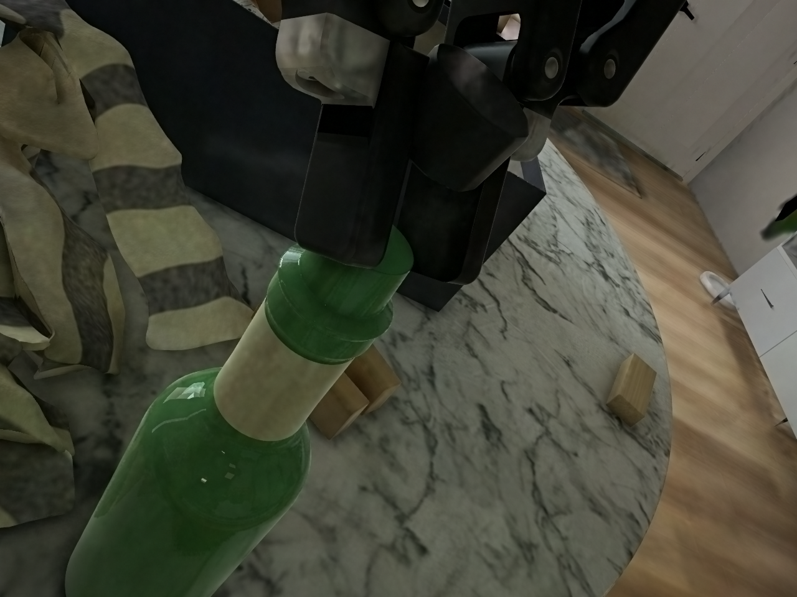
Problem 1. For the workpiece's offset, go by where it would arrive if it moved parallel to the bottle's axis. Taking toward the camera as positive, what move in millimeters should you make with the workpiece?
3 mm
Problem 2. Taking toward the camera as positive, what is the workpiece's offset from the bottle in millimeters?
-3 mm
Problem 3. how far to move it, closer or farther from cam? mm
closer, 3 mm
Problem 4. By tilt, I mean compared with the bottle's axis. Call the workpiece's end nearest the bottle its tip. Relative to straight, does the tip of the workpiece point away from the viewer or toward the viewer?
away
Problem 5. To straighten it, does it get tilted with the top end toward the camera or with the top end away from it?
Top away
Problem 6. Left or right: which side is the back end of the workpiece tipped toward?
Right
